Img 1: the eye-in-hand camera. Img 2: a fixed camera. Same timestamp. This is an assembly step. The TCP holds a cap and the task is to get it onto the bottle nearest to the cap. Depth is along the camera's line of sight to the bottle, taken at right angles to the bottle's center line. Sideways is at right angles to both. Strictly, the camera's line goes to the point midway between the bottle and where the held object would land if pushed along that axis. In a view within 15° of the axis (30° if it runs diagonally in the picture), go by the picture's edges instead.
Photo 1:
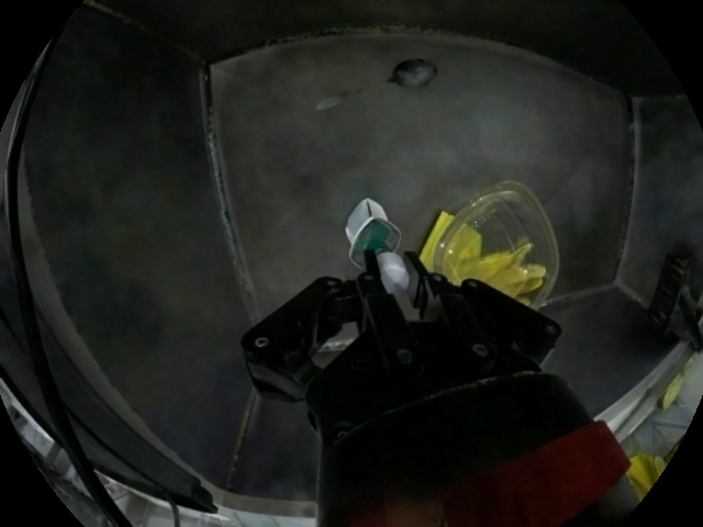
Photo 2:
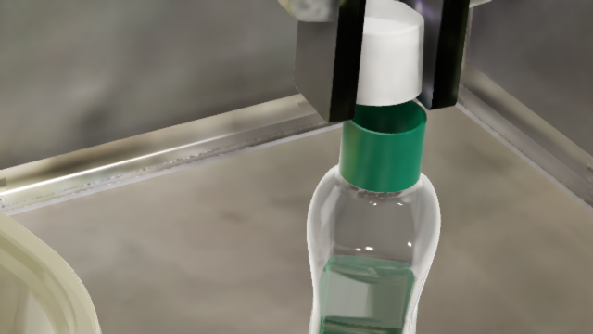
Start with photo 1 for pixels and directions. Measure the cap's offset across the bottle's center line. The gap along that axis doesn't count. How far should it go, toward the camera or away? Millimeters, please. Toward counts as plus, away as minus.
+3 mm

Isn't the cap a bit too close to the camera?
No

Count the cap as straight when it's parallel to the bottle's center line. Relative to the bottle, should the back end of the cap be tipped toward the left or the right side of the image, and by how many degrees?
Toward the right side, 2.9 degrees

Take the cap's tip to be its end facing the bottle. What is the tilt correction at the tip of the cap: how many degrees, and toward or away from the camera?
6.7° away from the camera

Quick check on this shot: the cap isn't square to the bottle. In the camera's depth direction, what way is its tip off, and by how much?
Toward the camera, 6.7°

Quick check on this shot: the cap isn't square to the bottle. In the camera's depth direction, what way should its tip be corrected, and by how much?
Away from the camera, 6.7°

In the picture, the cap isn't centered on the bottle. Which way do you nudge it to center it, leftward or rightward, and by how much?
Leftward, 2 mm

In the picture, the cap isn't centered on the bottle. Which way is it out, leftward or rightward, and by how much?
Rightward, 2 mm
